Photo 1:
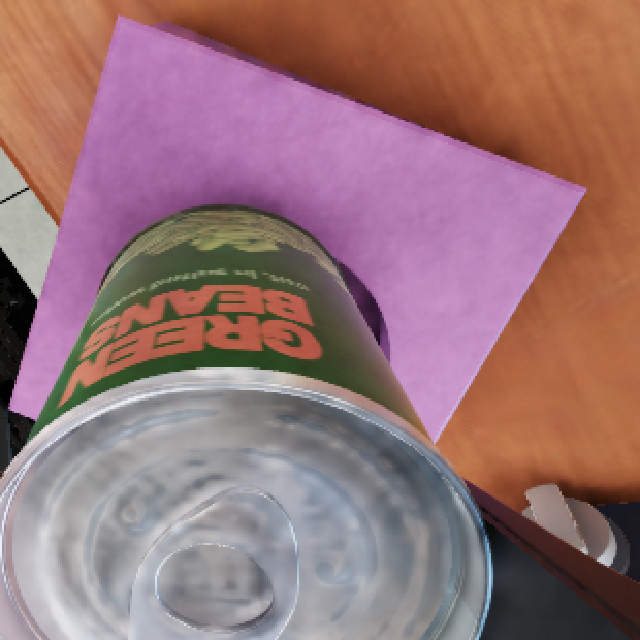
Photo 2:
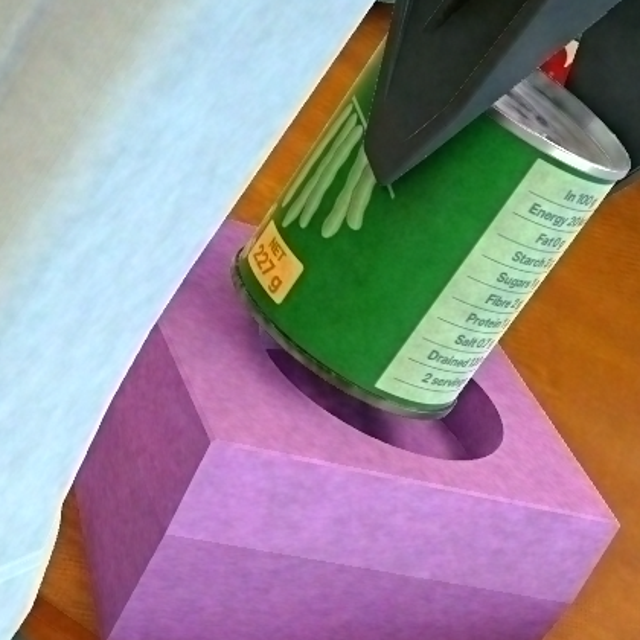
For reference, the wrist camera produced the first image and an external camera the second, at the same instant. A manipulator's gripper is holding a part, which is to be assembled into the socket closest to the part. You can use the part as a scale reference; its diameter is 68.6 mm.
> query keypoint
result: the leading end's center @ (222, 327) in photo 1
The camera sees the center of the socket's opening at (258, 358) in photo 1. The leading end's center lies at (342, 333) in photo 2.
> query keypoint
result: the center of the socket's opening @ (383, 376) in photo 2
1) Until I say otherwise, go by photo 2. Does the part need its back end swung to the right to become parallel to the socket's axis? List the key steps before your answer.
Leading end at (342, 333)
50 mm back along its center line: (450, 180)
If it were straight, that would be at (428, 170)
The difference has a component of 24.3 px to the right
At about 4.01 px/mm, that's 24.3 / 4.01 = 6.1 mm
Its back end leans asin(6.1 / 50) = 7° that way, so its leading end points to the left
So: no
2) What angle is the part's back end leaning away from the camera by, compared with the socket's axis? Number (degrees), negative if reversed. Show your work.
If it were straight, the part would be seen about 67° from end-on
It's seen about 70° from end-on
Its back end leans 70 - 67 = 3° further from the camera, so its leading end points nearer to the camera
So: 3
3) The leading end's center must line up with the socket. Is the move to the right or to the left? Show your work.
Leading end at (342, 333), socket at (383, 376)
Gap along the axis ≈ 5.8 mm
Pushed straight in, it lands at (333, 351)
Its miss has a component of 55.7 px to the left
Scale that way ≈ 3.83 px/mm
Offset = 55.7 / 3.83 = 14.5 mm
So: right
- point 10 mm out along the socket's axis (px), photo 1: (256, 375)
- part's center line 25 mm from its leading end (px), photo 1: (223, 379)
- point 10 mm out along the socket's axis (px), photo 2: (399, 345)
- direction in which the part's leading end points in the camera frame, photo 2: [-0.56, 0.75, 0.36]
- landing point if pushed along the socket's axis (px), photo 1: (224, 319)
